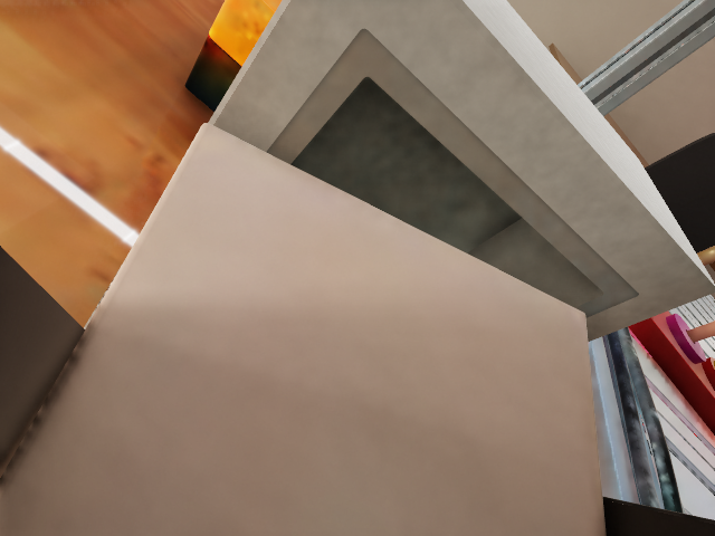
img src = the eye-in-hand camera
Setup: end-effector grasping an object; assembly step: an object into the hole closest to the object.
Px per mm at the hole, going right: 4.8
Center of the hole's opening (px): [380, 287]
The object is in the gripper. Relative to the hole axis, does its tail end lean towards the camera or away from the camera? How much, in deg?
Away, 13.2 deg
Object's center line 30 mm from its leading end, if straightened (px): [292, 473]
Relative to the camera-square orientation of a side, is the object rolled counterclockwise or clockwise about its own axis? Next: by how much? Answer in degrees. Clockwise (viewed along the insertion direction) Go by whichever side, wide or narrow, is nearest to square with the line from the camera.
Clockwise, 18.6 deg
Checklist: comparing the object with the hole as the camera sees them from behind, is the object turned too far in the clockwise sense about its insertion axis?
No
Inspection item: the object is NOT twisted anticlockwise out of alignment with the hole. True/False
False
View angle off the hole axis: 47.8 deg
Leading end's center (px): [331, 305]
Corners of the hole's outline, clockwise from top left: [366, 74], [605, 293], [387, 392], [190, 281]
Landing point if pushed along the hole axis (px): [341, 265]
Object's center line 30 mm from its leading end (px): [287, 482]
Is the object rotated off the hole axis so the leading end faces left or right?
Right
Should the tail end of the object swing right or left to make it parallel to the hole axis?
Right
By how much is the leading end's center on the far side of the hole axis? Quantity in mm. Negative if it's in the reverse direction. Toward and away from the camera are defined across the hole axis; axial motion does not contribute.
-4.3
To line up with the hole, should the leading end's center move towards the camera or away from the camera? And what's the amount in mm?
Away, 4.3 mm
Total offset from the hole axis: 9.8 mm
